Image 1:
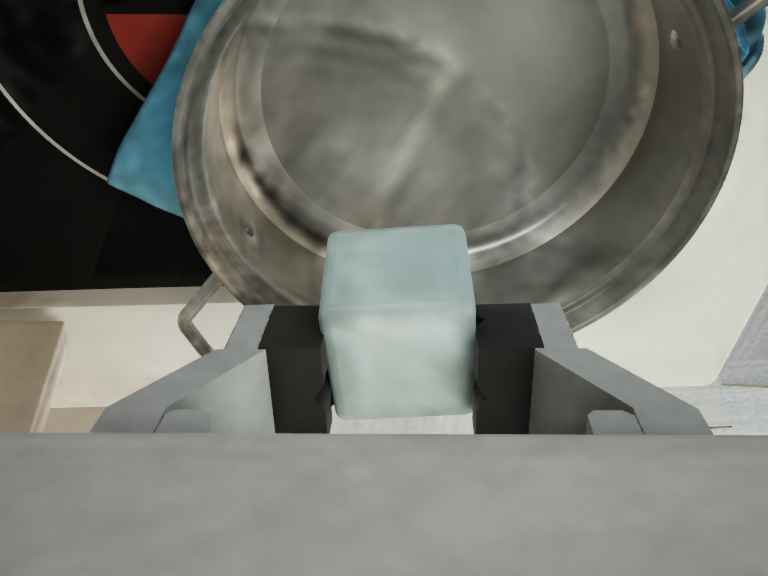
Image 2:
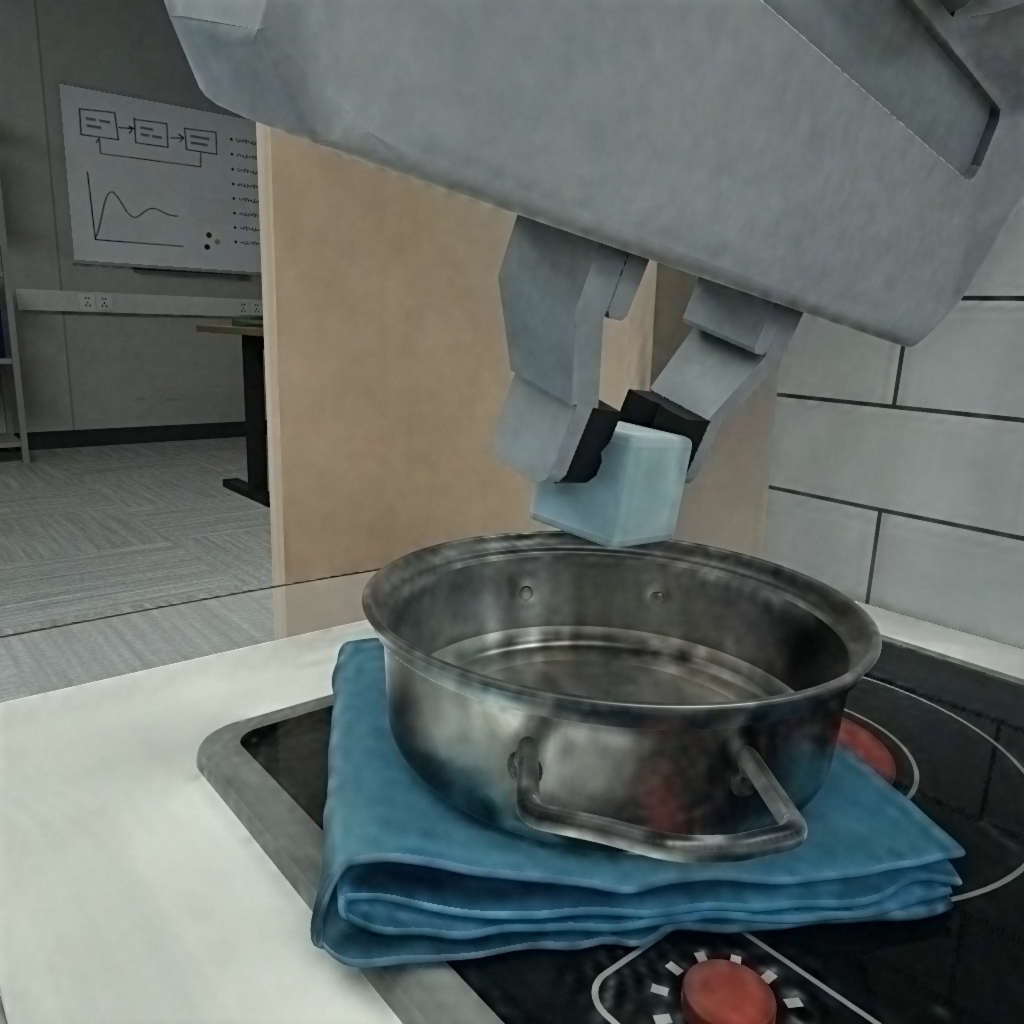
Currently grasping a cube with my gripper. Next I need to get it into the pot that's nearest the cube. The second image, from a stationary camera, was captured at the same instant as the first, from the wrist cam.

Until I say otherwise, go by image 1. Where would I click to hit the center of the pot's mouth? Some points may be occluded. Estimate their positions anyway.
[459, 183]

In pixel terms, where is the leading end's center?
[399, 278]

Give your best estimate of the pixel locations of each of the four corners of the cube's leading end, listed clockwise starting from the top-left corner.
[327, 228], [463, 219], [465, 324], [343, 331]

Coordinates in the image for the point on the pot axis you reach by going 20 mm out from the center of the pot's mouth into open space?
[479, 255]

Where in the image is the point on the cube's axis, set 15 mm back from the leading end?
[400, 334]

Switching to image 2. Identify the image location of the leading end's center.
[600, 530]

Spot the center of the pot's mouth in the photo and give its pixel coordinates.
[612, 595]

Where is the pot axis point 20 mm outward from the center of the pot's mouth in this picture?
[619, 499]

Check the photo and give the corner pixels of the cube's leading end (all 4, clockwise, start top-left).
[525, 519], [590, 513], [674, 541], [612, 551]

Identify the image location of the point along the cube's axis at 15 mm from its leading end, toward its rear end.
[612, 464]

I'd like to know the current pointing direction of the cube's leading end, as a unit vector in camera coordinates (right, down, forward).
[-0.16, 0.96, 0.22]

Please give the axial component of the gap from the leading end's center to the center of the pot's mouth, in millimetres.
8.9

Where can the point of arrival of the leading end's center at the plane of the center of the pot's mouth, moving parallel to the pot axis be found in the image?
[598, 568]

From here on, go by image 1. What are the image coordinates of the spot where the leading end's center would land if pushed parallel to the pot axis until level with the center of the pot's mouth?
[395, 247]

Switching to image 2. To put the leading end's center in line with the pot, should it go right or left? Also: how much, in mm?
3.5 mm right

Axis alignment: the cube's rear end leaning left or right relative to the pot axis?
right

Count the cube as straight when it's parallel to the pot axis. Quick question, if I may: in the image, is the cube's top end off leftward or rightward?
It is off 7.0° rightward.

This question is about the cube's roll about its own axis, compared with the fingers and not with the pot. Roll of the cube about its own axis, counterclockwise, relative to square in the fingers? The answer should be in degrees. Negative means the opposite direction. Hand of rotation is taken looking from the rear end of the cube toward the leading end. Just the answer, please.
2.5

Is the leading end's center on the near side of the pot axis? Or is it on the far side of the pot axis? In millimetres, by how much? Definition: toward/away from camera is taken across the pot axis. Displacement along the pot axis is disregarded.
18.0 mm to the far side

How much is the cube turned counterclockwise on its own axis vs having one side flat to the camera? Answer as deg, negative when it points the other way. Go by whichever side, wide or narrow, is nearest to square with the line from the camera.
-34.9

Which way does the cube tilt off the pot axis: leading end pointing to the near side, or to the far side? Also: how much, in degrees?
1.2° to the near side

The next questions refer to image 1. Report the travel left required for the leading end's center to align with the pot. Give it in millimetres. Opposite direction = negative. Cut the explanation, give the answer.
-14.1

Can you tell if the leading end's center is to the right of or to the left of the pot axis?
left

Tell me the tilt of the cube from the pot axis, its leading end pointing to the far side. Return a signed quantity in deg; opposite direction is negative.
5.6
